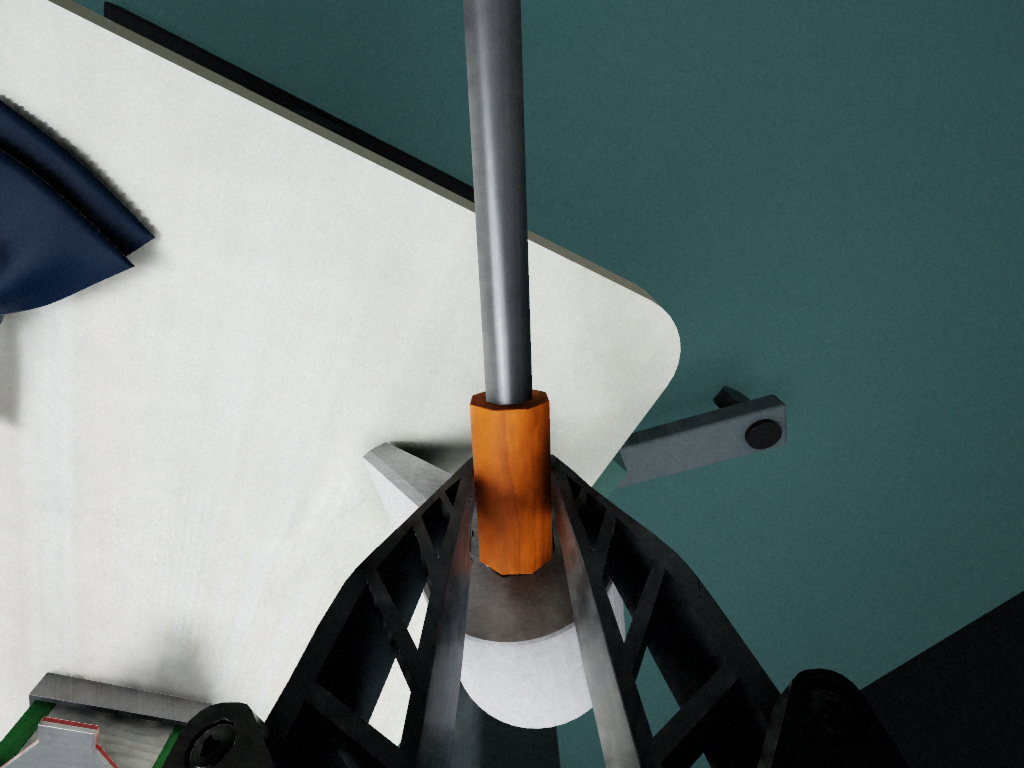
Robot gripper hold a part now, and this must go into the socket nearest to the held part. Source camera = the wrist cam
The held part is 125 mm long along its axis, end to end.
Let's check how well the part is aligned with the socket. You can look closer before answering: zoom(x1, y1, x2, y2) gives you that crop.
zoom(310, 310, 740, 740)
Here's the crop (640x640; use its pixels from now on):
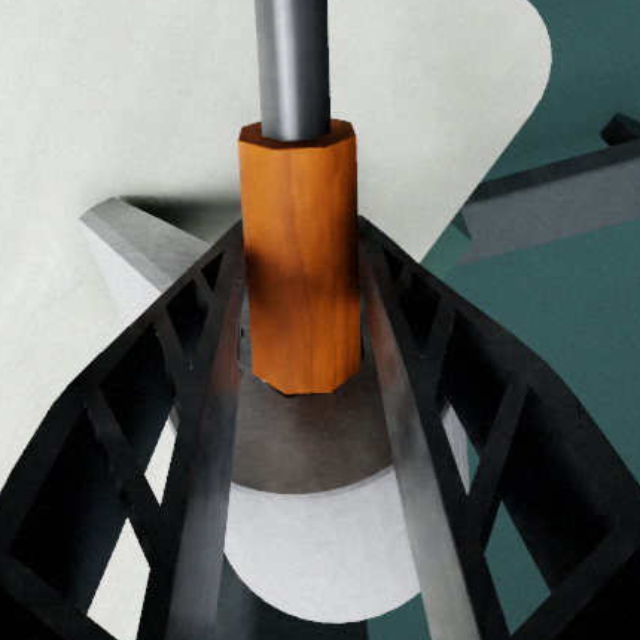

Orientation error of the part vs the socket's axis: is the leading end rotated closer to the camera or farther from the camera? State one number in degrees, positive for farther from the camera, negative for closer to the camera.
-14

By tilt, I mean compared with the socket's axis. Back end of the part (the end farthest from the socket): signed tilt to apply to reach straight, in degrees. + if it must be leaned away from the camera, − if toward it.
-14°

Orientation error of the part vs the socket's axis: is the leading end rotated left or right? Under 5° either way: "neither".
Left

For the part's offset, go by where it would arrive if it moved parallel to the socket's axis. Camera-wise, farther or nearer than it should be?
Nearer

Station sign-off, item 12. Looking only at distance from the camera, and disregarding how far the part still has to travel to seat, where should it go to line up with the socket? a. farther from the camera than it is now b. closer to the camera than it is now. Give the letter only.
a
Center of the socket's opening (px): (307, 346)
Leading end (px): (306, 359)
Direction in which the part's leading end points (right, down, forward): [0.04, 0.97, 0.25]
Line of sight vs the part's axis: 54°
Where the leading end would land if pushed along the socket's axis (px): (311, 377)
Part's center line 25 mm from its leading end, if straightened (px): (278, 243)
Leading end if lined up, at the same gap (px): (303, 327)
